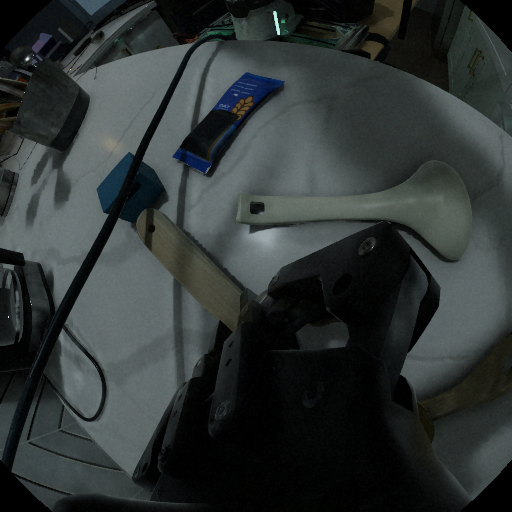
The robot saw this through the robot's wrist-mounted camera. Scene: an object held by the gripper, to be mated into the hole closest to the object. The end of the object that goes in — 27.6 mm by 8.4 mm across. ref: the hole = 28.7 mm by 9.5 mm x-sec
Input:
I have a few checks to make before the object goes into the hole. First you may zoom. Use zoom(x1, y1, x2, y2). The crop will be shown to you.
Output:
zoom(40, 130, 230, 320)
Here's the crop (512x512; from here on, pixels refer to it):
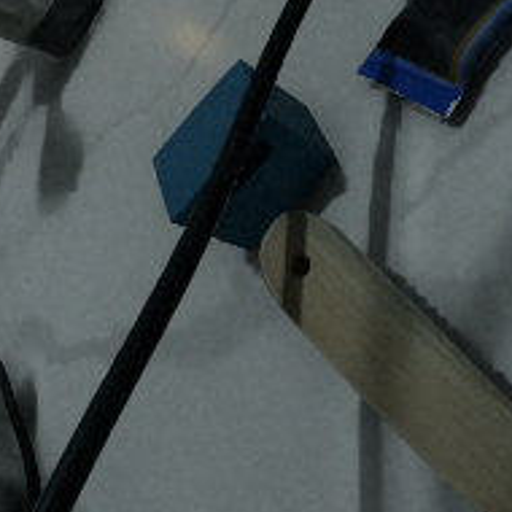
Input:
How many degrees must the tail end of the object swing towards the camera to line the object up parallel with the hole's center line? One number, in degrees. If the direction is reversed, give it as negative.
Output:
-4
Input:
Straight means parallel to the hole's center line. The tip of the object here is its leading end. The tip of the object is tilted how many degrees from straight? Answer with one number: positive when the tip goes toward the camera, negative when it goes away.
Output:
-4°
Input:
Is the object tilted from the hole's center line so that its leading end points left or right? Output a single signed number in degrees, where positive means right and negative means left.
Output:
-11
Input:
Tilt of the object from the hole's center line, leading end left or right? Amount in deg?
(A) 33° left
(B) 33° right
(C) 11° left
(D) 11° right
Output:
C
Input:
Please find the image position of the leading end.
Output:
(276, 229)
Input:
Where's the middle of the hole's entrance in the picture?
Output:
(239, 173)
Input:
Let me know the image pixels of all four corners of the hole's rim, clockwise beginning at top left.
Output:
(258, 138), (276, 148), (222, 206), (203, 198)
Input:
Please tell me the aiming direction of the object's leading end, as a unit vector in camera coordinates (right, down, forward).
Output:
[-0.73, -0.64, 0.24]
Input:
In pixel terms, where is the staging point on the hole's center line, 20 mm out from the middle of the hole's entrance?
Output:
(257, 213)
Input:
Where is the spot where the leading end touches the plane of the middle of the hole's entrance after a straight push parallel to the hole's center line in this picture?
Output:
(248, 167)
